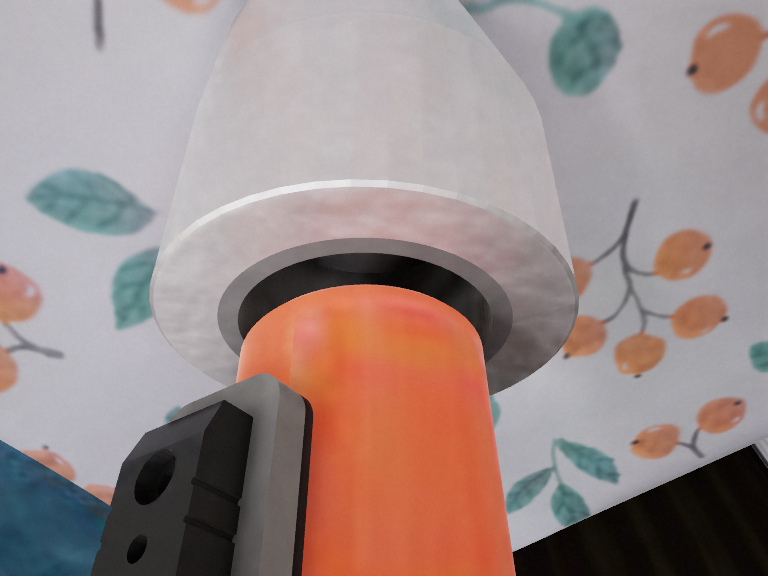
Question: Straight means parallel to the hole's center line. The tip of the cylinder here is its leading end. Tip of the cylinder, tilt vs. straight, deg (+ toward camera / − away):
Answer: -6°
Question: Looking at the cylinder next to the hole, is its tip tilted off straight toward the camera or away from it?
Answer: Its tip is tilted off away from the camera.
